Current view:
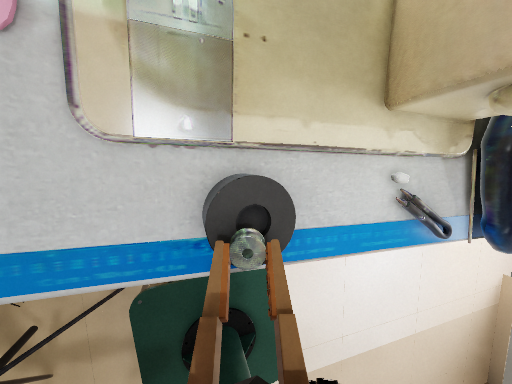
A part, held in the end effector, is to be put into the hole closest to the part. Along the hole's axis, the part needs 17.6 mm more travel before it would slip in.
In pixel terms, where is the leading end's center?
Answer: (247, 243)

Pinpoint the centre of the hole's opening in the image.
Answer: (253, 222)

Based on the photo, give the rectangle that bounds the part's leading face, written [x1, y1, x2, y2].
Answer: [230, 227, 265, 259]

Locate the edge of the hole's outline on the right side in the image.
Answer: (271, 221)

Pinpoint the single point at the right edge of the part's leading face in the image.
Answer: (265, 244)

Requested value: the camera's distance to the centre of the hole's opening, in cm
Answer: 14.3 cm

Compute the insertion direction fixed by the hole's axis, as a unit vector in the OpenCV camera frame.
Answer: [-0.31, -0.12, 0.94]

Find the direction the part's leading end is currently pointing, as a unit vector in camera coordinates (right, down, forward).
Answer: [-0.04, -0.25, 0.97]

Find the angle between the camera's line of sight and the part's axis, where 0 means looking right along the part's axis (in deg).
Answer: 28

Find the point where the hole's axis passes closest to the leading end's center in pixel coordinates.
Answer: (262, 230)

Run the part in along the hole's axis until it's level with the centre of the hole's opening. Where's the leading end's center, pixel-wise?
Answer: (240, 234)

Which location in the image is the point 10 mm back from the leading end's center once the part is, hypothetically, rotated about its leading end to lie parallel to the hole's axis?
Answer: (252, 250)

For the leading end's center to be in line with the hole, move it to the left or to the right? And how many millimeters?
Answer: 9.3 mm right

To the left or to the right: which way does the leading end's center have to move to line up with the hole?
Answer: right

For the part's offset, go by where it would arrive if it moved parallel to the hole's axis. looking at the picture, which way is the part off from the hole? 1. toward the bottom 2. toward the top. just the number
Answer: 1

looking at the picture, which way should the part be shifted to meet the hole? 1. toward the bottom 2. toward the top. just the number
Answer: 2

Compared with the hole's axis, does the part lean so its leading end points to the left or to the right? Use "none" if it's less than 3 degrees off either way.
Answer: right
